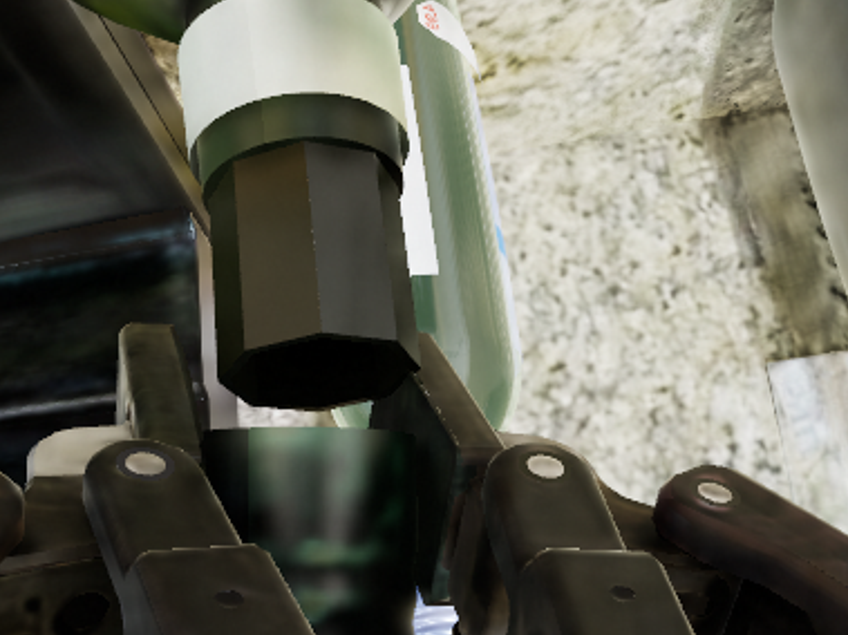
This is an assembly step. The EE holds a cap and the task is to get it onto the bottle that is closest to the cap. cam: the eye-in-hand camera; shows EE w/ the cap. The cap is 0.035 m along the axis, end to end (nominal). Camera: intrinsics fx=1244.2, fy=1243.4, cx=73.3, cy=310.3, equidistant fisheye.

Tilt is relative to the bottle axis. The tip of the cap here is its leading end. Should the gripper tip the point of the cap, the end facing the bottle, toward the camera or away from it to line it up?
Away from it

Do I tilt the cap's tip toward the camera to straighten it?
No.

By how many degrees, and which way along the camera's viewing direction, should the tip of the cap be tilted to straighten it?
14° away from the camera

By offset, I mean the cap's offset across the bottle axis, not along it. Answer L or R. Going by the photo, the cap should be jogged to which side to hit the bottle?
R

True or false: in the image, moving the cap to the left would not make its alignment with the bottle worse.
False

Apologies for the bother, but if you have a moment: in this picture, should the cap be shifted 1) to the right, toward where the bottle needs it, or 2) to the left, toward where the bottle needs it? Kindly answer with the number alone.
1

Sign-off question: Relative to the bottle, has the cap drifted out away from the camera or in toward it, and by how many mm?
Out away from the camera, 3.7 mm

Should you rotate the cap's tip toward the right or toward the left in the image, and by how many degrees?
Toward the left, 4°
